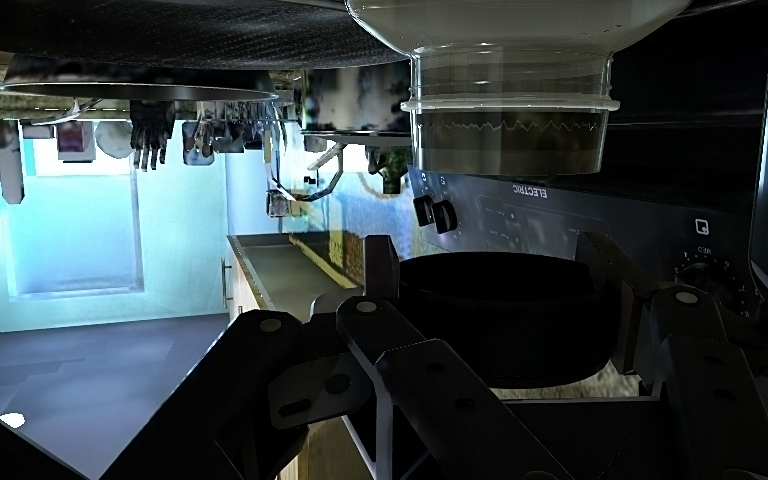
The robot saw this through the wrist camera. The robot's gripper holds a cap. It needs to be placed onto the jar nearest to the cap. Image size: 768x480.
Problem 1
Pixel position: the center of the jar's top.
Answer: x=504, y=168
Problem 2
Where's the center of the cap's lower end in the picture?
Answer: x=497, y=272
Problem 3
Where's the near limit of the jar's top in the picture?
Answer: x=504, y=175
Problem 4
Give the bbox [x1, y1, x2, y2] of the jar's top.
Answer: [413, 164, 600, 175]
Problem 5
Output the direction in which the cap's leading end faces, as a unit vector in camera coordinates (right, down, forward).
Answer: [0.00, -0.98, -0.17]
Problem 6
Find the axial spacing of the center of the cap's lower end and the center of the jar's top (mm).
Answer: 24.5 mm
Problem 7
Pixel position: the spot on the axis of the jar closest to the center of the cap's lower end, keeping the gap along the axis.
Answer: x=500, y=258
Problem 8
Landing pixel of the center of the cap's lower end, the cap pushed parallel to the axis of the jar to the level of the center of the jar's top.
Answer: x=500, y=173
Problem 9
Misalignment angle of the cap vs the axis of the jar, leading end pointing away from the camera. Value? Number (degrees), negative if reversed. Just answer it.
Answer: 0
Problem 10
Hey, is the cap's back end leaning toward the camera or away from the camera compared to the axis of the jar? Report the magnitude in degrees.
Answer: 0°
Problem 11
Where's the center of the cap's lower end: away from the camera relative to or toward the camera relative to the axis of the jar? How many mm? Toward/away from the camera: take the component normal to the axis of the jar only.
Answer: Hard to tell from this view: probably between 26.0 mm toward and 6.0 mm toward. A closer look or another angle would help.
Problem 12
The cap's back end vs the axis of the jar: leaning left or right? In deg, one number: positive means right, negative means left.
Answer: 0
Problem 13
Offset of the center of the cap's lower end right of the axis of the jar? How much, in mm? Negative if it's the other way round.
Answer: -0.8
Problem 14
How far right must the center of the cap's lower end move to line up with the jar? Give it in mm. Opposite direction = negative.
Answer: +0.8
